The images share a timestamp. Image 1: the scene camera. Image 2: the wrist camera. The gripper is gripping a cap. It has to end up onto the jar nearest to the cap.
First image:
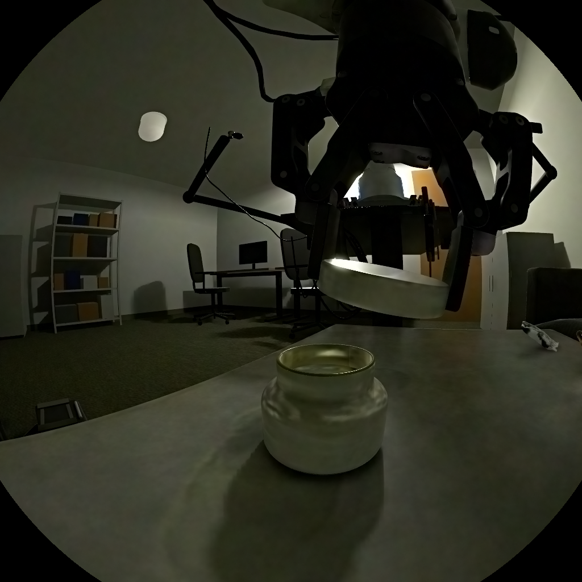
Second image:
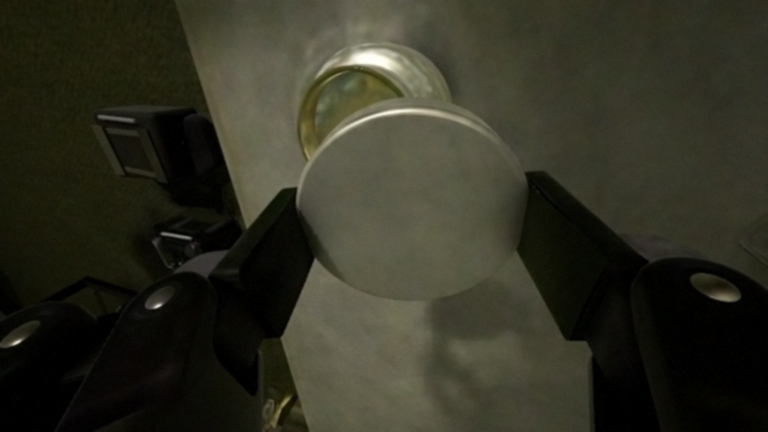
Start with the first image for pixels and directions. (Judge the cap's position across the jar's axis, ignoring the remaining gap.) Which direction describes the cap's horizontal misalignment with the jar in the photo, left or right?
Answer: Right
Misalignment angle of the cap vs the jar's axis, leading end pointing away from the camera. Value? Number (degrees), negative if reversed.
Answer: 8
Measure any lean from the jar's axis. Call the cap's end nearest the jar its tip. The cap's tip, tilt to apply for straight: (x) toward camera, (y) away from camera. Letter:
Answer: x
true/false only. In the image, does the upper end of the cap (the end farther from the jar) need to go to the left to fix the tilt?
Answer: true
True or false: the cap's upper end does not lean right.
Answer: false
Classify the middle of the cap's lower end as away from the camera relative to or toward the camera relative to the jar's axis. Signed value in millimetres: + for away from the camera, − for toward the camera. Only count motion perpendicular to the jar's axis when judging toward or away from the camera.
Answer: -19
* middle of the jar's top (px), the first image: (325, 356)
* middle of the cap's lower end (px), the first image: (381, 296)
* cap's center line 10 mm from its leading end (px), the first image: (385, 276)
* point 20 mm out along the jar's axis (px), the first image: (326, 323)
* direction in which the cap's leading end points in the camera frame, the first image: [-0.13, 0.97, 0.23]
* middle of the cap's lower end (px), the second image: (408, 204)
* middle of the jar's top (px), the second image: (353, 140)
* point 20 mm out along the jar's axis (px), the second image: (333, 152)
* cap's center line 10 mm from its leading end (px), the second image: (408, 223)
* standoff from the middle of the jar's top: 37 mm
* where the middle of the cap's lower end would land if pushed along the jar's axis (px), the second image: (426, 168)
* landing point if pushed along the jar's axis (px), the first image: (378, 368)
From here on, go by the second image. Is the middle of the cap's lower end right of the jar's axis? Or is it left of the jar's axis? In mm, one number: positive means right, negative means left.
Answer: 34
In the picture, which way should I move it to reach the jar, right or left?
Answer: left
